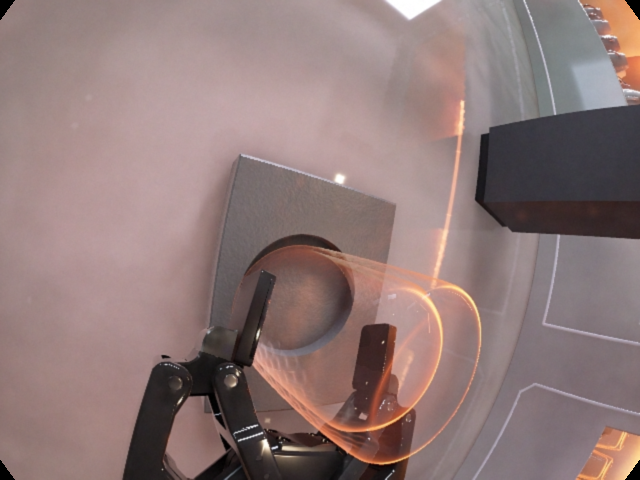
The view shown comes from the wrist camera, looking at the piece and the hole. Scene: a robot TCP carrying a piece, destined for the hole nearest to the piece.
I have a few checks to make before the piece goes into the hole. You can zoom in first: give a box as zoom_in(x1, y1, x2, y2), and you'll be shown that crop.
zoom_in(150, 140, 490, 480)
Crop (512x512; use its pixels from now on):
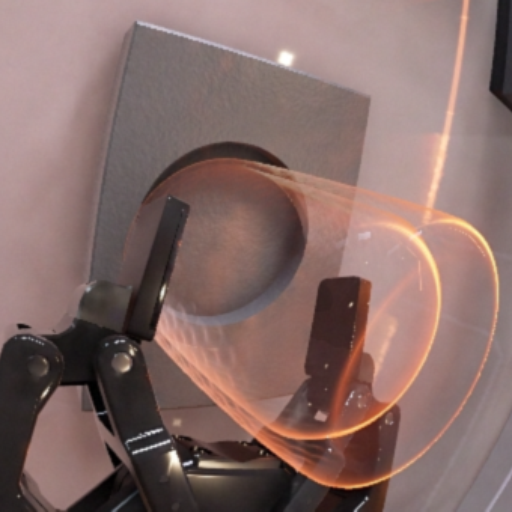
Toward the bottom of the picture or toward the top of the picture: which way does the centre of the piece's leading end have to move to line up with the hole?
up
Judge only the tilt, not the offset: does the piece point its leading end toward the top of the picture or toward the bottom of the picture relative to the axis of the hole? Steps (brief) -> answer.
Leading end at (224, 260)
50 mm back along its center line: (301, 304)
If it were straight, that would be at (299, 312)
The difference has a component of 6.7 px toward the top of the picture
At about 3.21 px/mm, that's 6.7 / 3.21 = 2.1 mm
Its tail end leans asin(2.1 / 50) = 2° that way, so its leading end points toward the bottom of the picture
Final answer: down
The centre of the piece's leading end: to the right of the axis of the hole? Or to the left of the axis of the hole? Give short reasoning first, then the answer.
Leading end at (224, 260), hole at (229, 238)
Gap along the axis ≈ 13.2 mm
Pushed straight in, it lands at (211, 251)
Its miss has a component of 18.6 px left
Scale that way ≈ 2.26 px/mm
Offset = 18.6 / 2.26 = 8.2 mm
Final answer: left
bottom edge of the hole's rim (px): (230, 323)
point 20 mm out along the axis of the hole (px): (251, 251)
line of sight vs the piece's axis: 29°
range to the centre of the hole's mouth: 16.7 cm
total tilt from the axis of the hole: 2°
